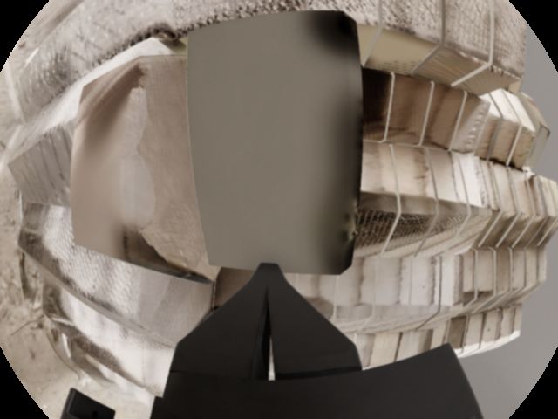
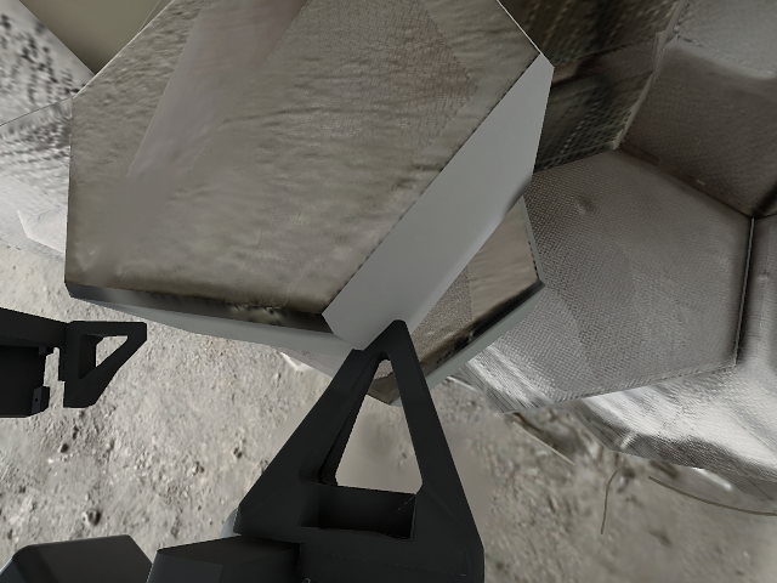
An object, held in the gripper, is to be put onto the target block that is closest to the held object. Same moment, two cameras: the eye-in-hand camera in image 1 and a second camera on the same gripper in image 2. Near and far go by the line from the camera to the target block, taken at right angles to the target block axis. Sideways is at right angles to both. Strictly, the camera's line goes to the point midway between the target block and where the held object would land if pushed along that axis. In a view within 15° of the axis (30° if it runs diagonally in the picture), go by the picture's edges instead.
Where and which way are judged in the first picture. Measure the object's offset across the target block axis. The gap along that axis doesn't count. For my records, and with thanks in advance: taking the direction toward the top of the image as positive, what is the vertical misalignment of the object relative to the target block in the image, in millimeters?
+21 mm
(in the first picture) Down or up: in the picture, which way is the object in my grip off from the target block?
up
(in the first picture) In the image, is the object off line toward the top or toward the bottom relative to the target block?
Toward the top
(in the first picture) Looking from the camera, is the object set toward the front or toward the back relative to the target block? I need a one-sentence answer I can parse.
It is set toward the back.
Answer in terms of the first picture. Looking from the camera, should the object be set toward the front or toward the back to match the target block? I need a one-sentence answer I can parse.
It should be set toward the front.
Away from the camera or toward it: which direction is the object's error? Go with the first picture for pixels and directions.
Away from the camera.
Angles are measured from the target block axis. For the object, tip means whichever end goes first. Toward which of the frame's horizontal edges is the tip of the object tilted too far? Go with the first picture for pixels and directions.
Toward the bottom edge
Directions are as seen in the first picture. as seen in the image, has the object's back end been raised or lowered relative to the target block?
it's been raised.
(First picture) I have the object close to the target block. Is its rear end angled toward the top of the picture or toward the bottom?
Top
